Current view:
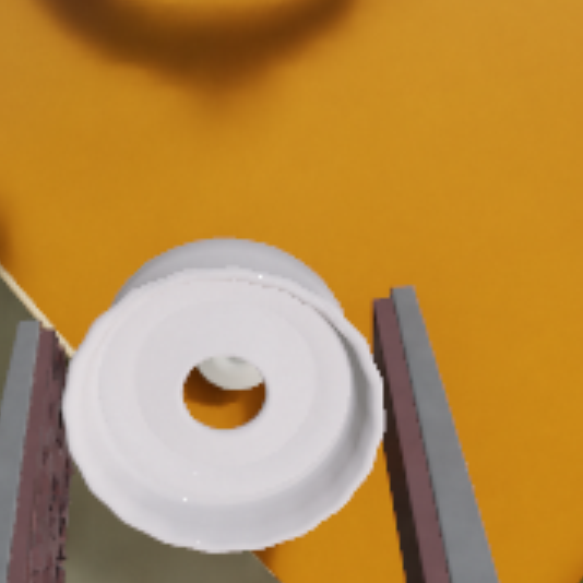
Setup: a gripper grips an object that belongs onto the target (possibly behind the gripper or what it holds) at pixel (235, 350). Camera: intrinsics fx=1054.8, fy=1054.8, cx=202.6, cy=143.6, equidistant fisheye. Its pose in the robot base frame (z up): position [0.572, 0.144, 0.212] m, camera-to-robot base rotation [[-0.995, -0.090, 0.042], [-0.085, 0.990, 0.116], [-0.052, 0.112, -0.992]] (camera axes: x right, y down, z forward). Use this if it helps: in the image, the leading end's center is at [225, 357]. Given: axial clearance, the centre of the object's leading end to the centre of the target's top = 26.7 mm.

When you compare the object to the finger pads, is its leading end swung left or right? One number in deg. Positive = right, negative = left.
0.2
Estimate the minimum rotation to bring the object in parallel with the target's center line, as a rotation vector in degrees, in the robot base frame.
[6, 2, 0]
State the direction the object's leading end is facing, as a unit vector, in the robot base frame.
[0.03, -0.10, -0.99]
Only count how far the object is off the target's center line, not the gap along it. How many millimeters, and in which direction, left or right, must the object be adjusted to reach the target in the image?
1.8 mm, right
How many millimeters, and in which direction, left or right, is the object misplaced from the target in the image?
1.8 mm, left
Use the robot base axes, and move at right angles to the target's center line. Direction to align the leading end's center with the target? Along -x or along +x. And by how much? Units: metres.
-x, 0.0019 m
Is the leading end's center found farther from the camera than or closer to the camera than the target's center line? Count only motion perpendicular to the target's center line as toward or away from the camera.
closer
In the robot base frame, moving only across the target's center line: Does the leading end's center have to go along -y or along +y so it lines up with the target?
+y
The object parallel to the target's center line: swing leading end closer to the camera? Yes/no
no
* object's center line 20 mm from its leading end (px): [223, 411]
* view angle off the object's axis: 23.8°
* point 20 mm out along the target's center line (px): [233, 384]
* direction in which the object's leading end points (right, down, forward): [0.03, -0.21, 0.98]
